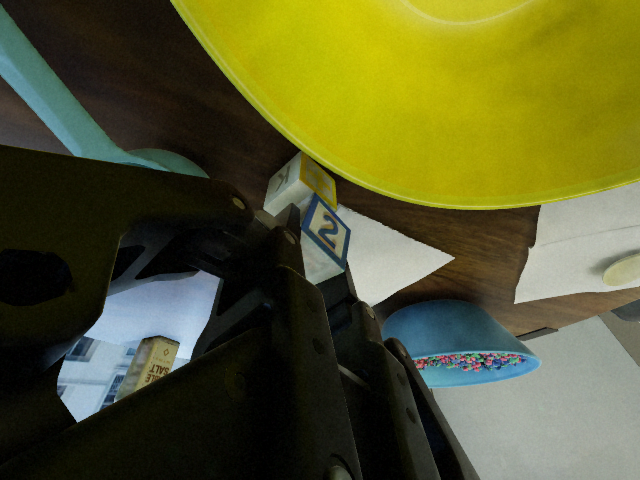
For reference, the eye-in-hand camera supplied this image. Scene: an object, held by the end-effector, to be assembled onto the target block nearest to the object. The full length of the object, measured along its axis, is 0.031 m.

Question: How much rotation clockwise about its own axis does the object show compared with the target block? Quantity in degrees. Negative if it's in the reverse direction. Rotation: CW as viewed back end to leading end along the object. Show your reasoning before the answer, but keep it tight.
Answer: Across its leading end, its midline runs from [294, 205] to [331, 241]
Matched to the target block, that would run from [295, 205] to [331, 242]
So it's rolled about 1° anticlockwise
=> -1
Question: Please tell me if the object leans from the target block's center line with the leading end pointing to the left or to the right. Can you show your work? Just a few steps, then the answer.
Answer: Leading end at [314, 224]
20 mm back along its center line: [305, 248]
If it were straight, that would be at [313, 253]
The difference has a component of 8.6 px to the left
At about 2.03 px/mm, that's 8.6 / 2.03 = 4.2 mm
Its back end leans asin(4.2 / 20) = 12° that way, so its leading end points to the right
=> right
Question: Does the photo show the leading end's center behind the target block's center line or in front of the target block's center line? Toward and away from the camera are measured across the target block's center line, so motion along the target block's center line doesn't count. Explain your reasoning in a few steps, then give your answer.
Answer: Leading end at [314, 224], target block at [300, 210]
Gap along the axis ≈ 6.0 mm
Pushed straight on, it lands at [314, 217]
Its miss has a component of 5.7 px away from the viewer
Scale that way ≈ 1.3 px/mm
Offset = 5.7 / 1.3 = 4.4 mm
=> behind
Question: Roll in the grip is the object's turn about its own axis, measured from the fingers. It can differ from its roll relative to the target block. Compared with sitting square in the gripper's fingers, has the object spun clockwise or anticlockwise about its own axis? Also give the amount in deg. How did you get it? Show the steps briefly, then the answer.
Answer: Across its leading end, its midline runs from [294, 205] to [331, 241]
Square in the fingers, that would run from [295, 205] to [331, 242]
So it's rolled about 1° anticlockwise
=> 1° anticlockwise
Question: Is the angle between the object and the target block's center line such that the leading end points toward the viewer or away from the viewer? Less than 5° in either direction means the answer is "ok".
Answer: away
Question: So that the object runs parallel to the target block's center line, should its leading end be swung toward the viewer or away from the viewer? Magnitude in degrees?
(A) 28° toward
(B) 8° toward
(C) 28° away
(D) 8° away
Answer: B
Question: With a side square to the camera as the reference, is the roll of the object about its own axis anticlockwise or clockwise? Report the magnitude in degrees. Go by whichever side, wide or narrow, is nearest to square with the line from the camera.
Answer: 29° clockwise
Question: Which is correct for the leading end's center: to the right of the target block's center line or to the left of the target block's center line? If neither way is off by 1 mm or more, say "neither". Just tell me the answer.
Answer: right
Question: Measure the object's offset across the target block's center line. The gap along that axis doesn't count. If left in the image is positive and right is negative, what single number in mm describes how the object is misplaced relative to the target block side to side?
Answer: -8.0 mm
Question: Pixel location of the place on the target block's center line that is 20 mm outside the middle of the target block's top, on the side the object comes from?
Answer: [298, 238]
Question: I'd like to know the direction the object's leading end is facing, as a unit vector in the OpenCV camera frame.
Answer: [0.20, -0.64, 0.74]
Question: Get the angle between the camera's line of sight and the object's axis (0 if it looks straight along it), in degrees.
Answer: 39
